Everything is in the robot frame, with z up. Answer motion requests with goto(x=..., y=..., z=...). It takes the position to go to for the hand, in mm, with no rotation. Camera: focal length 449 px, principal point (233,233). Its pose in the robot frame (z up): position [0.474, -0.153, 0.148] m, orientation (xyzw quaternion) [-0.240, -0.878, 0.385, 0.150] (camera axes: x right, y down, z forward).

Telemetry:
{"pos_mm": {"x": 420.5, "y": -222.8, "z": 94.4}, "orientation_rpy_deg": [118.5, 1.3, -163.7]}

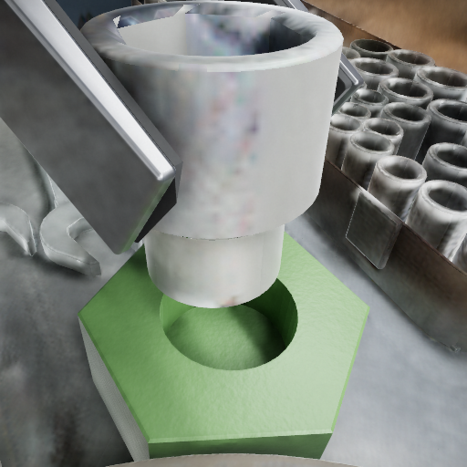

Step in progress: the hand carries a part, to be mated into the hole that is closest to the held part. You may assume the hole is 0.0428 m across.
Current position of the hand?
{"x": 420.5, "y": -222.8, "z": 94.4}

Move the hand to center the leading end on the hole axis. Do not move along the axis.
goto(x=417.5, y=-216.8, z=94.4)

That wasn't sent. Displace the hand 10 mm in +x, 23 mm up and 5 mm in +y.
goto(x=430.5, y=-217.8, z=117.4)
